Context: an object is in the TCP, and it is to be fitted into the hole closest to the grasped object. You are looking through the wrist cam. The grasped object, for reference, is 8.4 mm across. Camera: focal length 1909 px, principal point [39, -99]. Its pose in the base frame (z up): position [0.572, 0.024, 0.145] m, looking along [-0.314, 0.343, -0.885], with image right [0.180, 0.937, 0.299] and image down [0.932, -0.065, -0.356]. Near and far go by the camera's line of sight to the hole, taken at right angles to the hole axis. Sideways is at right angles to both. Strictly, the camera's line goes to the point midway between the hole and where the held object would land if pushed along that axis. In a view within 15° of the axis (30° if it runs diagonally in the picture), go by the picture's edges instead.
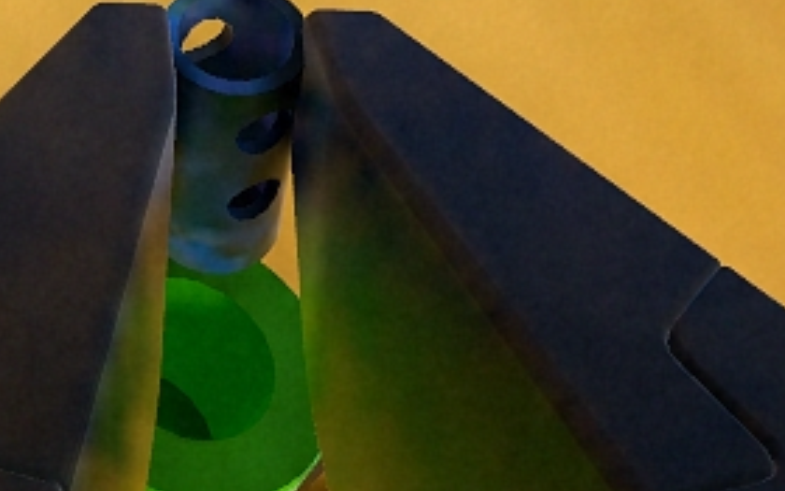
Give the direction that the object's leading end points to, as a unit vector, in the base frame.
[0.42, 0.20, -0.89]
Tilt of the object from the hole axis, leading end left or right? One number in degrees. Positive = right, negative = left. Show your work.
Leading end at [212, 219]
10 mm back along its center line: [224, 122]
If it were straight, that would be at [269, 125]
The difference has a component of 39.2 px left
At about 17.06 px/mm, that's 39.2 / 17.06 = 2.3 mm
Its rear end leans asin(2.3 / 10) = 13° that way, so its leading end points right
So: 13
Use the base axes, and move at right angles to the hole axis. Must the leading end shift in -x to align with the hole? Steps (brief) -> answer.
Move right ≈ 3.2 mm, along [0.69, 0.69, 0.22]
Move away from the camera ≈ -8.0 mm, along [-0.62, 0.72, -0.30]
x: 3.2 × 0.69 + -8.0 × -0.62 = 7.2 mm
So: no
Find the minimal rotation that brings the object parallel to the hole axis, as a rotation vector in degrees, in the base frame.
[-14, 4, -6]
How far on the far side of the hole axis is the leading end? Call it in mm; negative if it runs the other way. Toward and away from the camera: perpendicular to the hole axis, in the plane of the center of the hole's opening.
8.0
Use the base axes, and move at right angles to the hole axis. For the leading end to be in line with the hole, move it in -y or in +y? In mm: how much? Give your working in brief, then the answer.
Move right ≈ 3.2 mm, along [0.69, 0.69, 0.22]
Move away from the camera ≈ -8.0 mm, along [-0.62, 0.72, -0.30]
y: 3.2 × 0.69 + -8.0 × 0.72 = -3.6 mm
So: -y, 3.6 mm
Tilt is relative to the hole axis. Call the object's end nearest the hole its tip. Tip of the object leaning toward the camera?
No
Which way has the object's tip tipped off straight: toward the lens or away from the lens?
Away from the lens, by 8°.
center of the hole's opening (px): [189, 356]
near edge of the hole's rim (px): [150, 422]
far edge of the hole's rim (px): [227, 295]
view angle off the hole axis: 37 deg
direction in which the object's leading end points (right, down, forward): [-0.01, 0.70, 0.72]
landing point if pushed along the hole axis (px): [199, 241]
